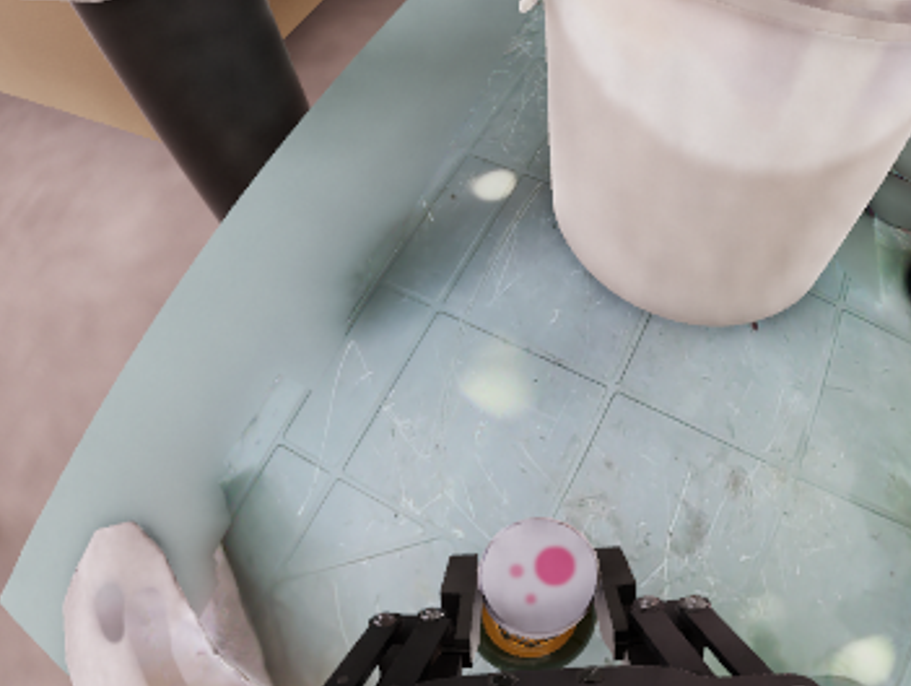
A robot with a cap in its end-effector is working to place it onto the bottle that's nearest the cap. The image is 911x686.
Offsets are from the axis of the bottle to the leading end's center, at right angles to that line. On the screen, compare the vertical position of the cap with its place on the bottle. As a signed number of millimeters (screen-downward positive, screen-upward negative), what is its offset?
-7 mm
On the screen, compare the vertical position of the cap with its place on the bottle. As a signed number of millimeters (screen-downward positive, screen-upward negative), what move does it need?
+7 mm
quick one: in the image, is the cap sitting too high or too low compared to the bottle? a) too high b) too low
a
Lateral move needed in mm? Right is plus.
-2 mm
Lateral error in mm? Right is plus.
2 mm
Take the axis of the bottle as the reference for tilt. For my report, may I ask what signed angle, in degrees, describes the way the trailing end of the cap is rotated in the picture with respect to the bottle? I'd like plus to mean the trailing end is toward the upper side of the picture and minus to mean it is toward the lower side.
+4.1°
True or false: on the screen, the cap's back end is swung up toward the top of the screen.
True
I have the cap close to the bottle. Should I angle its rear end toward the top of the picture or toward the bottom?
Bottom
